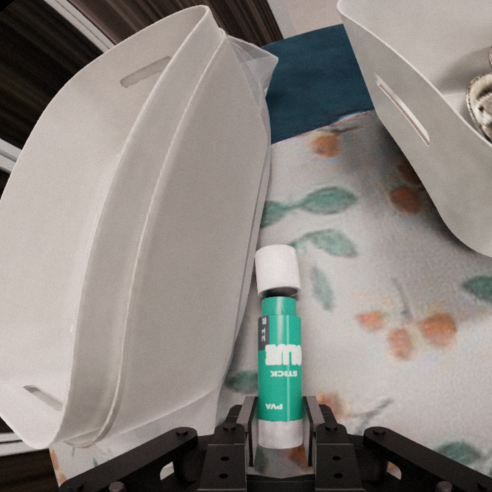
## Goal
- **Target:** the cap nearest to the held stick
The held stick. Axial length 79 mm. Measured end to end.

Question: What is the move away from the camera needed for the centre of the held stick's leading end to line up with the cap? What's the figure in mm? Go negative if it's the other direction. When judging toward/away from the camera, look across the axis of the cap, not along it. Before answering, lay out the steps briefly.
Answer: Leading end at (279,300), cap at (279,293)
Gap along the axis ≈ 4.0 mm
Pushed straight in, it lands at (278,294)
Its miss has a component of 0.9 px away from the camera
Scale that way ≈ 0.48 px/mm
Offset = 0.9 / 0.48 = 1.9 mm
So: -1.9

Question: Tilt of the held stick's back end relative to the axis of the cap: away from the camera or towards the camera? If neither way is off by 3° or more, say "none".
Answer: none

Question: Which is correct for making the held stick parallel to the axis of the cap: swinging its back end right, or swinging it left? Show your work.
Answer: Leading end at (279,300)
50 mm back along its center line: (279,391)
If it were straight, that would be at (288,390)
The difference has a component of 8.7 px left
At about 1.85 px/mm, that's 8.7 / 1.85 = 4.7 mm
Its back end leans asin(4.7 / 50) = 5° that way, so its leading end points right
So: right

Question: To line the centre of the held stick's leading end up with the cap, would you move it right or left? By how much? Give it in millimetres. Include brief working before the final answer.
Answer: Leading end at (279,300), cap at (279,293)
Gap along the axis ≈ 4.0 mm
Pushed straight in, it lands at (278,294)
Its miss has a component of 1.2 px left
Scale that way ≈ 1.78 px/mm
Offset = 1.2 / 1.78 = 0.7 mm
So: right, 0.7 mm

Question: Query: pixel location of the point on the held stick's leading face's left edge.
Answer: (262,301)

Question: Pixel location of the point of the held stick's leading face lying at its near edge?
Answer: (278,296)

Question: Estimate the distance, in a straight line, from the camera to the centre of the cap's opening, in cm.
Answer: 16.4 cm
